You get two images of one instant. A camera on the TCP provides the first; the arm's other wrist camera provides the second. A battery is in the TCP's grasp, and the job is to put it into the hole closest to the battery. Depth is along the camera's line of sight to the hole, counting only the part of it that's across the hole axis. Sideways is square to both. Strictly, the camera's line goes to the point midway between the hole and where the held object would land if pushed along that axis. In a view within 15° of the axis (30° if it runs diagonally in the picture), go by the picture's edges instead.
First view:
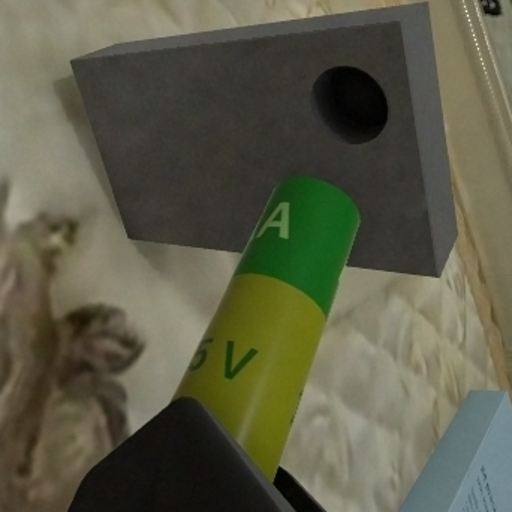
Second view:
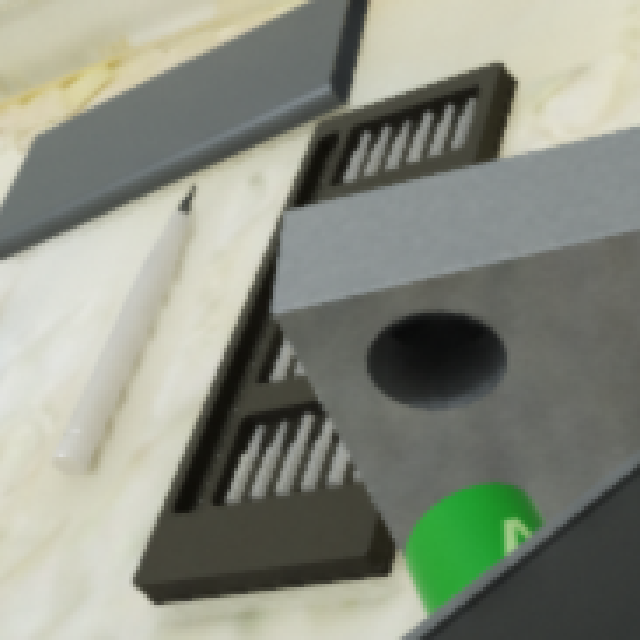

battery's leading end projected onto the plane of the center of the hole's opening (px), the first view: [382, 128]
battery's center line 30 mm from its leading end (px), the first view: [240, 392]
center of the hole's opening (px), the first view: [347, 106]
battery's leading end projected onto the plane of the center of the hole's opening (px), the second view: [462, 315]
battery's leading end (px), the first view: [318, 201]
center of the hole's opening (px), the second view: [437, 362]
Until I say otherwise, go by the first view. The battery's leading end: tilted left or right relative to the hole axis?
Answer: left
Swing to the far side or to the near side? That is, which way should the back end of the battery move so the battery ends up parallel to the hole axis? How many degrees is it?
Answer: near side, 12 degrees
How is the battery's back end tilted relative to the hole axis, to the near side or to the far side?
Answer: far side
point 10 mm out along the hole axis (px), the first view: [327, 124]
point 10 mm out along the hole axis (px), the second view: [437, 426]
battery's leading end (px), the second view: [467, 528]
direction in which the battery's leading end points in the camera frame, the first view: [0.36, -0.66, 0.67]
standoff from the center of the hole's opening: 30 mm
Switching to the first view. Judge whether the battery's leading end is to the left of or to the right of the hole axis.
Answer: right
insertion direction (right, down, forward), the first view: [0.48, -0.36, 0.80]
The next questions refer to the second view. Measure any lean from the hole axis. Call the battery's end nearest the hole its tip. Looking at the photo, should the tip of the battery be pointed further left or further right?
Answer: It should be pointed further right.
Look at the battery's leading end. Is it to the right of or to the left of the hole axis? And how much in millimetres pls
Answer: right, 3 mm
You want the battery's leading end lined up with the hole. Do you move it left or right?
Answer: left
